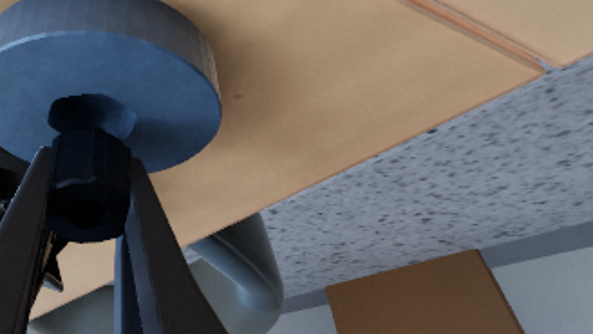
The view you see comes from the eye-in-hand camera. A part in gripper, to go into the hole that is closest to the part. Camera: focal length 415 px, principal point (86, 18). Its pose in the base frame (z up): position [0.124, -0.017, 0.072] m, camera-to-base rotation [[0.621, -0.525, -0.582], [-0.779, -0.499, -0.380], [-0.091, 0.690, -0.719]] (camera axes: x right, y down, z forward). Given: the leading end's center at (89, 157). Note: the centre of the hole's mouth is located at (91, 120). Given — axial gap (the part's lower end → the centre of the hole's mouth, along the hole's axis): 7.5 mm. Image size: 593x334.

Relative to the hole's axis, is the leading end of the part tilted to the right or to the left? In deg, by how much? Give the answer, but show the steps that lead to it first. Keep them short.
Leading end at (89, 157)
10 mm back along its center line: (87, 191)
If it were straight, that would be at (85, 198)
The difference has a component of 1.6 px to the right
At about 4.42 px/mm, that's 1.6 / 4.42 = 0.4 mm
Its rear end leans asin(0.4 / 10) = 2° that way, so its leading end points to the left
Answer: Left, 2°
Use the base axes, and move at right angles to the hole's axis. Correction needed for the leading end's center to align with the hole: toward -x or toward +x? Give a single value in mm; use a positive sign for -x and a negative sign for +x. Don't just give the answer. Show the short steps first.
Move to the right ≈ -0.3 mm, along [0.59, -0.81, 0.00]
Move further from the camera ≈ -4.6 mm, along [-0.81, -0.59, 0.00]
x: -0.3 × 0.59 + -4.6 × -0.81 = 3.5 mm
Answer: -3.5
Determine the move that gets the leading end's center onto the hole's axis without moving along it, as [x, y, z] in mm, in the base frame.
[3.5, 3.0, 0.0]
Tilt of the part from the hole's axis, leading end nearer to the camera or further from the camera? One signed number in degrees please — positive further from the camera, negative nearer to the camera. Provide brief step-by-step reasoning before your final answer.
Leading end at (89, 157)
10 mm back along its center line: (87, 191)
If it were straight, that would be at (85, 198)
The difference has a component of 5.0 px nearer to the camera
At about 1.87 px/mm, that's 5.0 / 1.87 = 2.7 mm
Its rear end leans asin(2.7 / 10) = 16° that way, so its leading end points further from the camera
Answer: +16
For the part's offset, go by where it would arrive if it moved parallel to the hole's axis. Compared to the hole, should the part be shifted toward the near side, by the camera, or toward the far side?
Toward the near side, 4.6 mm.
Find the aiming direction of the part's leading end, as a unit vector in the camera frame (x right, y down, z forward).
[0.04, -0.48, 0.88]
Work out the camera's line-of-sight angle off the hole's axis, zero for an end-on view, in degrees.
58°
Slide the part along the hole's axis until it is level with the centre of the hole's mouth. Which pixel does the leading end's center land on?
(91, 130)
